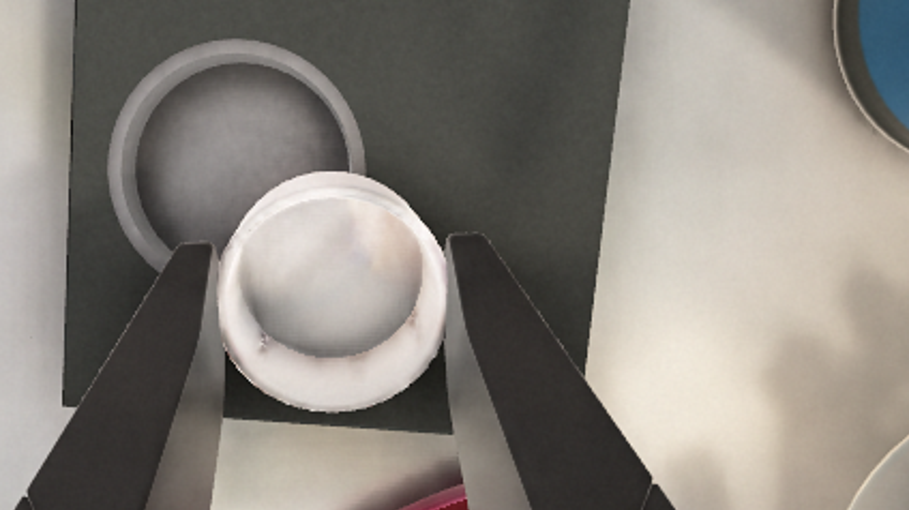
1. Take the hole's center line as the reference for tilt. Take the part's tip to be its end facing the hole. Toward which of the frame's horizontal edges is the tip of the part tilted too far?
Toward the top edge
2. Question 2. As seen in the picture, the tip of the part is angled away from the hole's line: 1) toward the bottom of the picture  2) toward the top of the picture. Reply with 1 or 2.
2
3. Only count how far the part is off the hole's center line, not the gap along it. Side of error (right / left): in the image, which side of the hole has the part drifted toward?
Right
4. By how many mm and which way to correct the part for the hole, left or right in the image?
13 mm left
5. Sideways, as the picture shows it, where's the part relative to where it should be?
Too far right
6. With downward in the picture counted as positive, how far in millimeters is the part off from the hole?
+13 mm
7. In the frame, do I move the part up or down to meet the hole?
up
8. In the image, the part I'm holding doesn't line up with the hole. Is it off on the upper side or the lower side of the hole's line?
lower
